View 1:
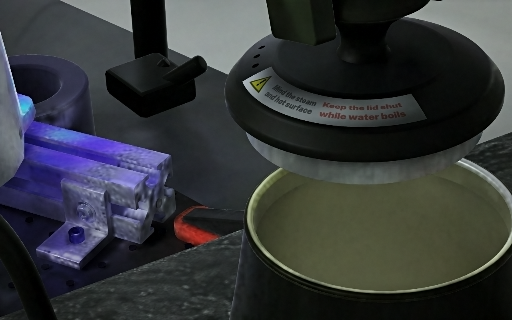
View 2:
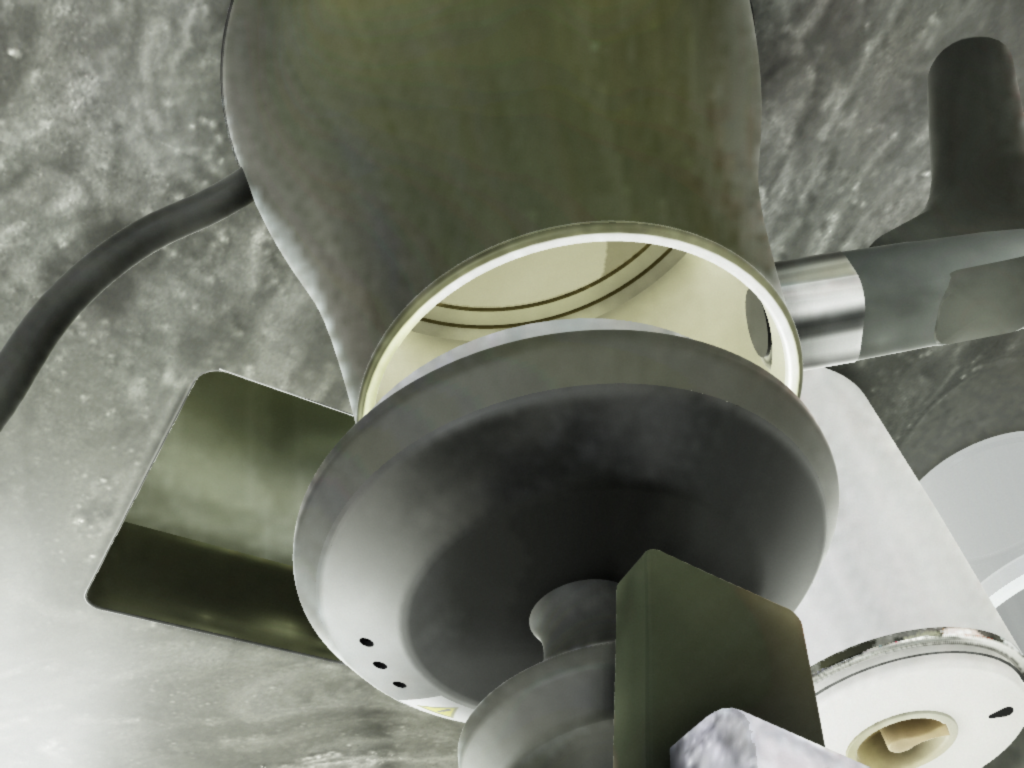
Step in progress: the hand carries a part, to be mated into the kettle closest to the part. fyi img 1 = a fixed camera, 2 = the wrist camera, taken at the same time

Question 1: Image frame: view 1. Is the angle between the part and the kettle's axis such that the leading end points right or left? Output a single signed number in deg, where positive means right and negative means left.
0.1
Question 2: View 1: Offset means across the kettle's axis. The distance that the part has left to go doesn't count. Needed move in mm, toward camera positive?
10.4 mm
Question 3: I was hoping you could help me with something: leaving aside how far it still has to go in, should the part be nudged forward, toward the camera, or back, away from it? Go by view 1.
forward
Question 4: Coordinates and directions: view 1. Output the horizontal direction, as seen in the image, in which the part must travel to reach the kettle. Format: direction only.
right
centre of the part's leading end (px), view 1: [363, 122]
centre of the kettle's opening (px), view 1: [381, 211]
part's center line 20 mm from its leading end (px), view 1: [363, 60]
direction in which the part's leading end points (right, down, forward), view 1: [0.04, 0.86, 0.52]
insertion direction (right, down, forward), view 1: [0.04, 0.85, 0.52]
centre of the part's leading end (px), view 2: [557, 496]
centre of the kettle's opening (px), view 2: [584, 423]
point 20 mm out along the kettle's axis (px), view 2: [606, 504]
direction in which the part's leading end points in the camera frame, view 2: [-0.12, -0.63, 0.77]
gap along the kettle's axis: 24.2 mm
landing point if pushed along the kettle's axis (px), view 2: [534, 396]
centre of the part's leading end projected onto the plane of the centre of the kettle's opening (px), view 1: [363, 192]
